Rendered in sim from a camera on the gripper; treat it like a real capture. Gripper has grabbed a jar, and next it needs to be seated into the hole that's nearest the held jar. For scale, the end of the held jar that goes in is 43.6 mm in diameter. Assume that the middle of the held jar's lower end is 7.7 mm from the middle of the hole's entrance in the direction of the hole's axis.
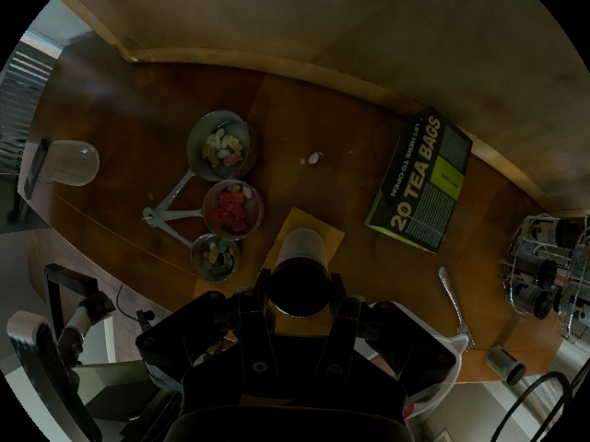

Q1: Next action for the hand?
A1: Tilt the jar's tail end 11.3° up in the image, pivoting on its leading end. Shift the jar 2 mm down in the image. Then push it straight in.
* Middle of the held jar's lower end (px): (303, 246)
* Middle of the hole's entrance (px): (303, 247)
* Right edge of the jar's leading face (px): (323, 247)
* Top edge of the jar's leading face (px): (303, 227)
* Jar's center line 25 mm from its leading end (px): (302, 256)
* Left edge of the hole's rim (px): (283, 247)
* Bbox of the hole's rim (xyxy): [283, 227, 324, 267]
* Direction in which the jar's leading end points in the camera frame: [0.06, -0.25, 0.97]
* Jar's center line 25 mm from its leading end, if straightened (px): (302, 251)
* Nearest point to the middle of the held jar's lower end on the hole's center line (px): (303, 249)
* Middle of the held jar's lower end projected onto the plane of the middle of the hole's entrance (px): (303, 245)
